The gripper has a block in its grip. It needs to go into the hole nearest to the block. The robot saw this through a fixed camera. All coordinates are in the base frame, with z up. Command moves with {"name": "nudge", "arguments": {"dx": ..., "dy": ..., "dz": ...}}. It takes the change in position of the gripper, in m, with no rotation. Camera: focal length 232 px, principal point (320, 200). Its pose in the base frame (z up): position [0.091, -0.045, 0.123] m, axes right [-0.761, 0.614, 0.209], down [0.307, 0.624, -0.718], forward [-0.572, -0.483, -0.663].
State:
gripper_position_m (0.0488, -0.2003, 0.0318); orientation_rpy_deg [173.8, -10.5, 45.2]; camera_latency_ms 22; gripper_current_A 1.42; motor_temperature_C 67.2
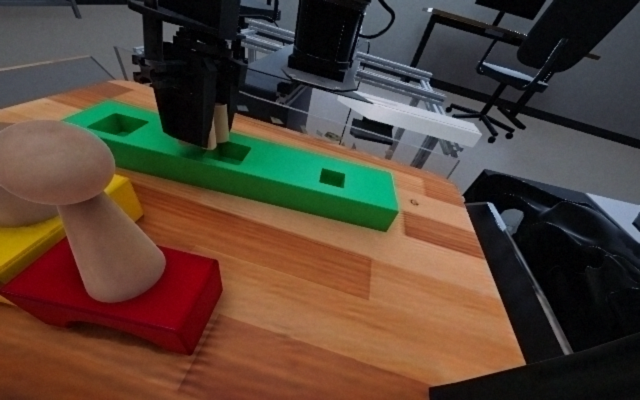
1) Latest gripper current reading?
1.42 A
